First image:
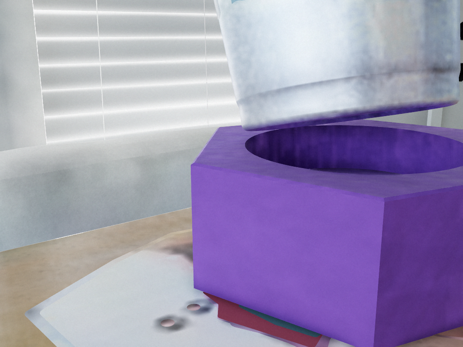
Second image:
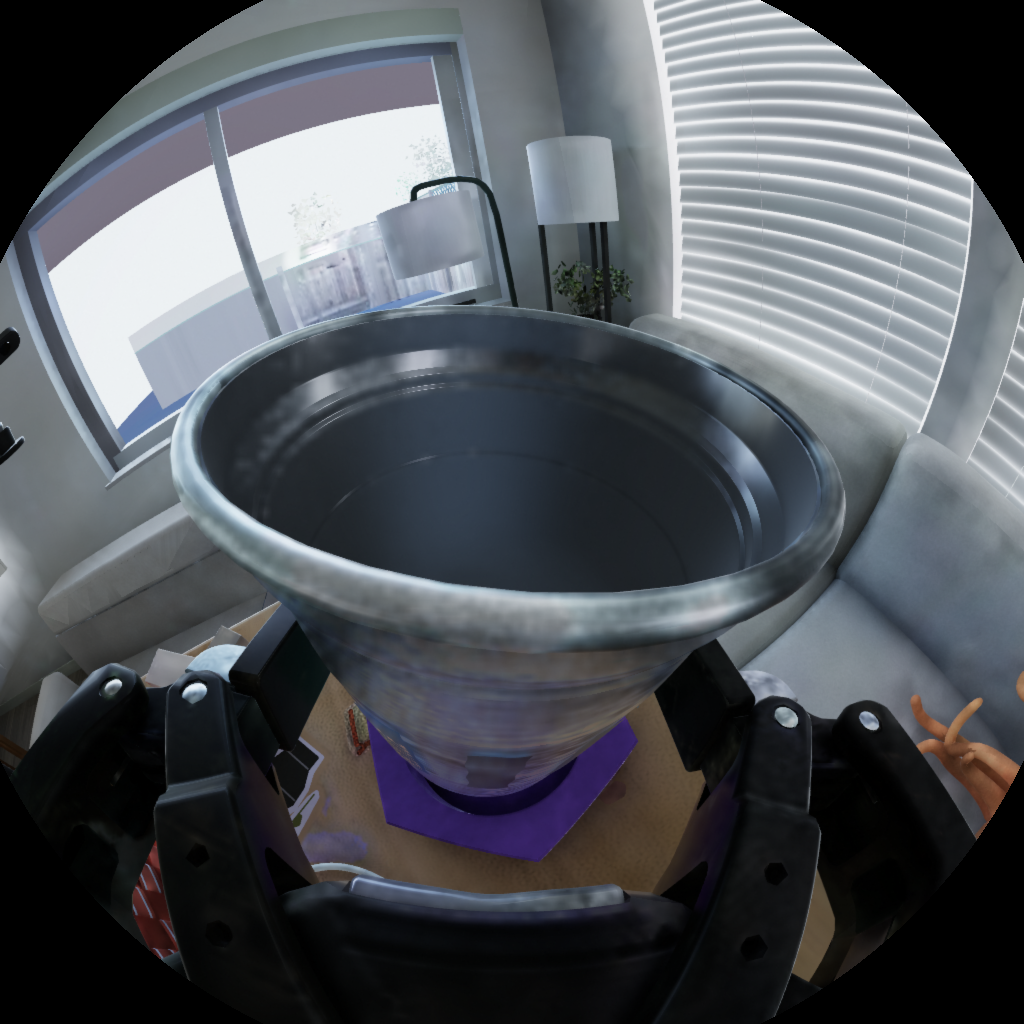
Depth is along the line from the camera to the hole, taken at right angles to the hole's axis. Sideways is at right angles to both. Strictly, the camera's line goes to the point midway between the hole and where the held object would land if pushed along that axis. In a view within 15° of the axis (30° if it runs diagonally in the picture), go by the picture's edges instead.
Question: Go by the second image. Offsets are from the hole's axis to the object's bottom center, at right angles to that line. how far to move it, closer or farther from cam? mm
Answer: closer, 3 mm
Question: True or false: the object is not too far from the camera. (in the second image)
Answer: False
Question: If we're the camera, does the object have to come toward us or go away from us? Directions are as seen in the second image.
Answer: toward us
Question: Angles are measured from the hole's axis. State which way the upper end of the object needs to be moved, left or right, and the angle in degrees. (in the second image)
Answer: Left, 14 degrees
